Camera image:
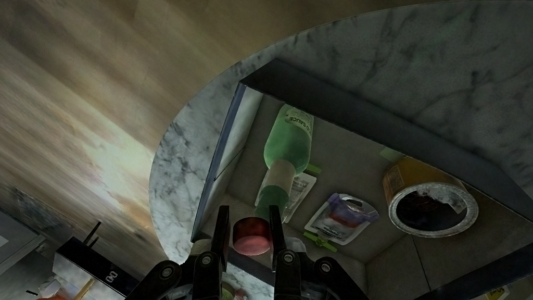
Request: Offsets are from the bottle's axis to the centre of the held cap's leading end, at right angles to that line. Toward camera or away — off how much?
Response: 2 mm away from the camera.

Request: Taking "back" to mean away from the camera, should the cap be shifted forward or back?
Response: forward

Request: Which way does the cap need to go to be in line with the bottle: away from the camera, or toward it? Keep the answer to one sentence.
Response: It needs to go toward the camera.

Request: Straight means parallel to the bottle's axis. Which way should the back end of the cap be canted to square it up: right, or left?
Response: It should be canted left.

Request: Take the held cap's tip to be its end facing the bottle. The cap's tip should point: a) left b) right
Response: b

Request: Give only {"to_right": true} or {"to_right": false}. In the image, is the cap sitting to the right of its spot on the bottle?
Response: {"to_right": false}

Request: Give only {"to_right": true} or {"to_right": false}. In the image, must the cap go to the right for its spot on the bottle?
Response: {"to_right": true}
